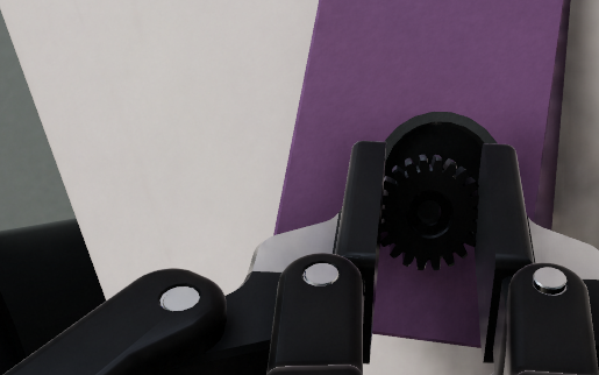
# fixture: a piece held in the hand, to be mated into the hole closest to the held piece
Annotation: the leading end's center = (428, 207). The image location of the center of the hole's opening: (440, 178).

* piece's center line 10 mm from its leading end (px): (429, 213)
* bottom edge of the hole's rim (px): (440, 237)
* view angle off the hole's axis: 6°
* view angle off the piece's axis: 7°
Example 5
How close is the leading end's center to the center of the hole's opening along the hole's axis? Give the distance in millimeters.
Unclear from nearly end-on: about 0 to 13 mm. A look from the side would settle it.
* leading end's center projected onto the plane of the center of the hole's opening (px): (425, 207)
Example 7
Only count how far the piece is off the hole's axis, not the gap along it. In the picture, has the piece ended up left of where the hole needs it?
Yes
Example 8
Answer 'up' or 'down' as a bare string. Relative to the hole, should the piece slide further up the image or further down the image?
up
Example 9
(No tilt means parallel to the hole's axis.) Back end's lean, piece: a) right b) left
b
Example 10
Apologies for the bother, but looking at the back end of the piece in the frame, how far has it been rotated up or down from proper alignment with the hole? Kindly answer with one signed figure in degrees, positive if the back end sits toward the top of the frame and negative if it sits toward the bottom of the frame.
-7°
